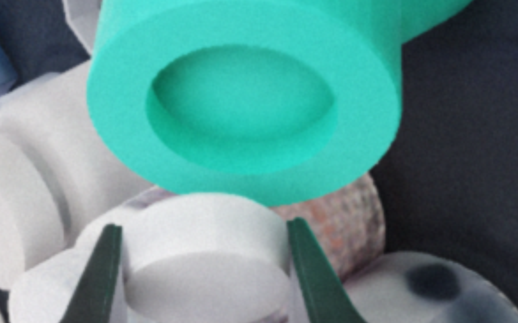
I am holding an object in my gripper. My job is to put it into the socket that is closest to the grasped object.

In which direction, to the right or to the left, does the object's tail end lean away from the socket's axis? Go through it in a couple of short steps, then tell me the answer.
Leading end at [203, 232]
10 mm back along its center line: [206, 287]
If it were straight, that would be at [197, 284]
The difference has a component of 8.5 px to the right
At about 6.46 px/mm, that's 8.5 / 6.46 = 1.3 mm
Its tail end leans asin(1.3 / 10) = 7° that way, so its leading end points to the left
Answer: right
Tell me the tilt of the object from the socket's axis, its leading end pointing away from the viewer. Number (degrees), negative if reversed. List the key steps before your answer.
Leading end at [203, 232]
10 mm back along its center line: [206, 287]
If it were straight, that would be at [197, 284]
The difference has a component of 3.6 px away from the viewer
At about 3.57 px/mm, that's 3.6 / 3.57 = 1.0 mm
Its tail end leans asin(1.0 / 10) = 6° that way, so its leading end points toward the viewer
Answer: -6
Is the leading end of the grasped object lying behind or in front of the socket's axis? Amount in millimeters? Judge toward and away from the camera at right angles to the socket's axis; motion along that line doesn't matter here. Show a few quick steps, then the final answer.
Leading end at [203, 232], socket at [240, 113]
Gap along the axis ≈ 11.4 mm
Pushed straight in, it lands at [209, 176]
Its miss has a component of 66.2 px away from the viewer
Scale that way ≈ 4.03 px/mm
Offset = 66.2 / 4.03 = 16.4 mm
Answer: 16.4 mm behind
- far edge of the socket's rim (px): [233, 173]
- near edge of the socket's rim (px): [248, 44]
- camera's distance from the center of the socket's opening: 19.7 cm
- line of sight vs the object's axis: 60 degrees
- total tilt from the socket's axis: 10 degrees
